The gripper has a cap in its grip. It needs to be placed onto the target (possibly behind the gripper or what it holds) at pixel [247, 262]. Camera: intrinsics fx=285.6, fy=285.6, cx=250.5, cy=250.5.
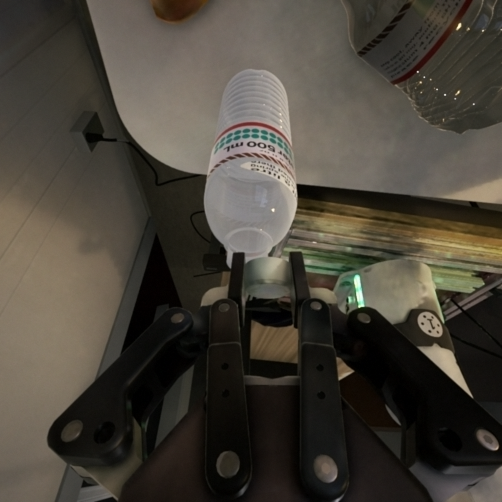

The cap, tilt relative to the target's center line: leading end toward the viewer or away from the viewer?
Toward
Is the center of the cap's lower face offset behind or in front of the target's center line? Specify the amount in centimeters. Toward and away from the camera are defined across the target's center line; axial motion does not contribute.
0.07 cm in front
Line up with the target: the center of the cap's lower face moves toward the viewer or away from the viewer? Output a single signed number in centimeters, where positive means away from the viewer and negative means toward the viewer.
0.07
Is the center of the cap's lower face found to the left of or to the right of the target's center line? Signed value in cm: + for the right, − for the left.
1.21
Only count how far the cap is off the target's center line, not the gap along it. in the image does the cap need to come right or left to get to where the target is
left
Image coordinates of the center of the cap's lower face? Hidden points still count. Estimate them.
[268, 267]
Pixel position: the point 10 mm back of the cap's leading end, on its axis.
[268, 284]
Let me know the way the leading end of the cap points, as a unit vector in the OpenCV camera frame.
[0.03, -0.88, 0.48]
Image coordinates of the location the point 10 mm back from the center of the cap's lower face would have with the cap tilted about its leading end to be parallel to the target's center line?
[268, 283]
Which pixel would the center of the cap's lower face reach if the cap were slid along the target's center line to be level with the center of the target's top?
[268, 262]
